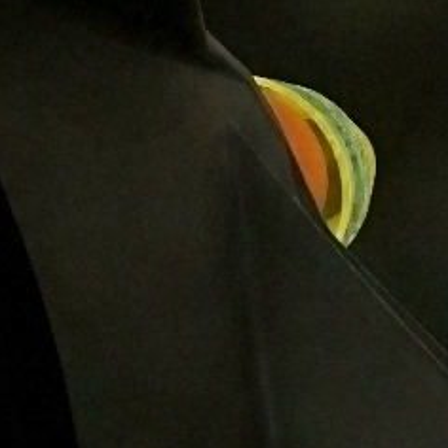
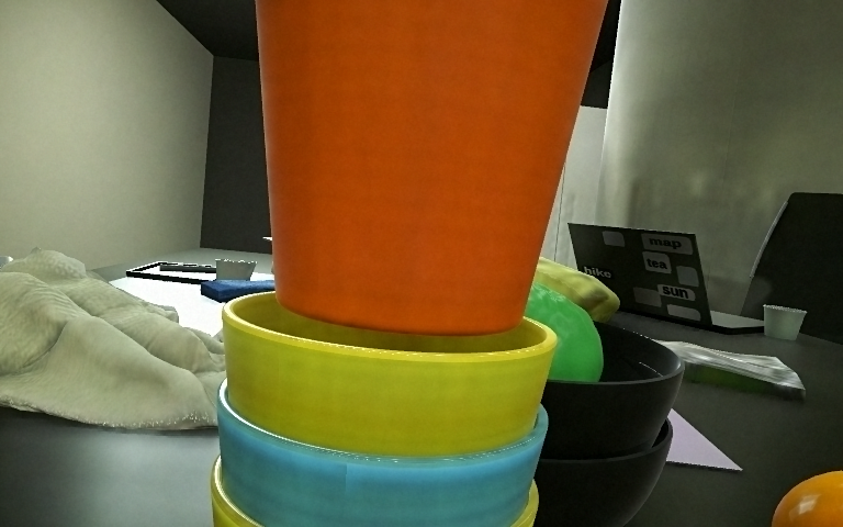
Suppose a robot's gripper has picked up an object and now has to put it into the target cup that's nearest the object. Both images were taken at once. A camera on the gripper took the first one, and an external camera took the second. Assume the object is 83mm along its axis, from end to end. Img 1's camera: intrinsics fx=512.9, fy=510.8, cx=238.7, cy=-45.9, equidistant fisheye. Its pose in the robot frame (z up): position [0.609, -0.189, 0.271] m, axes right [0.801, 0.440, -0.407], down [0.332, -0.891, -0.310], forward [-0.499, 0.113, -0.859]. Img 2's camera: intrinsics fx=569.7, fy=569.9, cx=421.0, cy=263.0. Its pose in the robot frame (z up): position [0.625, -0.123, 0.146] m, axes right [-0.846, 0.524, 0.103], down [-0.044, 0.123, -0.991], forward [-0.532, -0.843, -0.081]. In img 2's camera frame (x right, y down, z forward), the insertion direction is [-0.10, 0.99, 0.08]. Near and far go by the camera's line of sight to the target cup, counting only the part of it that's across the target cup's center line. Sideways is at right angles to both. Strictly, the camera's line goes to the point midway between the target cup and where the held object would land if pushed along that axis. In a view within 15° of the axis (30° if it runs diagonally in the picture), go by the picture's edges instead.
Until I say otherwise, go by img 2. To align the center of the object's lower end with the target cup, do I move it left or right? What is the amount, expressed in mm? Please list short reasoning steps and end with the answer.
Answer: Leading end at (399, 312), target cup at (392, 315)
Gap along the axis ≈ 2.2 mm
Pushed straight in, it lands at (398, 321)
Its miss has a component of 6.8 px right
Scale that way ≈ 4.26 px/mm
Offset = 6.8 / 4.26 = 1.6 mm
So: 1.6 mm left

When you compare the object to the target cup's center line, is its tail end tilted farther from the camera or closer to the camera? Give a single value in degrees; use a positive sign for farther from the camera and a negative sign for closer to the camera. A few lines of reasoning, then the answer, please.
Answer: Leading end at (399, 312)
50 mm back along its center line: (421, 89)
If it were straight, that would be at (422, 88)
The difference has a component of 0.5 px farther from the camera
At about 1.01 px/mm, that's 0.5 / 1.01 = 0.5 mm
Its tail end leans asin(0.5 / 50) = 1° that way, so its leading end points closer to the camera
So: 1

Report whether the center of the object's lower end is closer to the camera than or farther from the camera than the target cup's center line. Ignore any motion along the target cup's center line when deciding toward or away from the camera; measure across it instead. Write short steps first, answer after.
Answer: Img 2: leading end at (399, 312), target cup at (392, 315)
Img 1: leading end at (241, 178), target cup at (227, 193)
Let g be the gap along the axis, d the offset away from img 2's camera, and s the offset to the right in img 2
s ≈ 1.6 mm
In img 2 it looks 0.8 mm out along the axis: 0.98 g + 0.18 d = 0.8
In img 1 it looks -5.5 mm out along the axis: 0.44 g + 0.87 d + 0.23 s = -5.5
Solving: g = 2.3 mm, d = -7.9 mm
So: closer
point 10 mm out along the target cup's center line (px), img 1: (212, 196)
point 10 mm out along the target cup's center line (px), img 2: (396, 274)
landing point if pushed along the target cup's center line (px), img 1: (244, 177)
